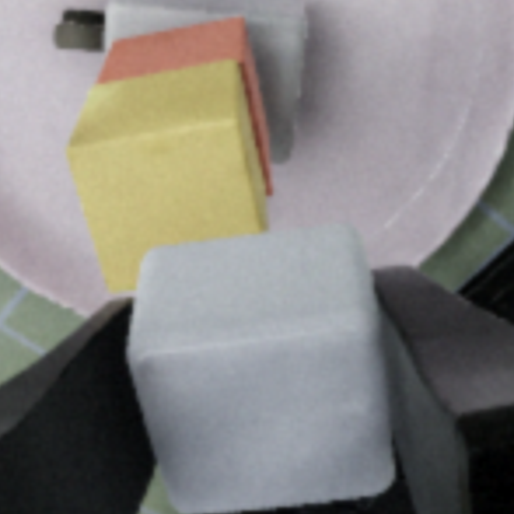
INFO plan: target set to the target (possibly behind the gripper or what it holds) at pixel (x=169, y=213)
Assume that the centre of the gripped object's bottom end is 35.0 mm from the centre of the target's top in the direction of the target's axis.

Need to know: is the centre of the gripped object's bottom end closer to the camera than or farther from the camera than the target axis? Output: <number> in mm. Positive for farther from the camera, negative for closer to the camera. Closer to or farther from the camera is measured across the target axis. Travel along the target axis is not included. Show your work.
Leading end at x=263, y=318, target at x=169, y=213
Gap along the axis ≈ 35.0 mm
Pushed straight on, it lands at x=258, y=211
Its miss has a component of 6.1 px closer to the camera
Scale that way ≈ 4.5 px/mm
Offset = 6.1 / 4.5 = 1.4 mm
So: -1.4
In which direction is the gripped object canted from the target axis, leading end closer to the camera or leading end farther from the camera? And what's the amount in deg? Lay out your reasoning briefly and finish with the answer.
Leading end at x=263, y=318
20 mm back along its center line: x=267, y=401
If it were straight, that would be at x=267, y=400
The difference has a component of 1.3 px farther from the camera
At about 5.26 px/mm, that's 1.3 / 5.26 = 0.2 mm
Its tail end leans asin(0.2 / 20) = 1° that way, so its leading end points closer to the camera
So: closer, 1°
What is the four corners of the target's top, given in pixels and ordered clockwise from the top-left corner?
x=61, y=149, x=238, y=117, x=272, y=271, x=108, y=297
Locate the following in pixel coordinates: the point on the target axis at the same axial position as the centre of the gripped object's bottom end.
x=155, y=319
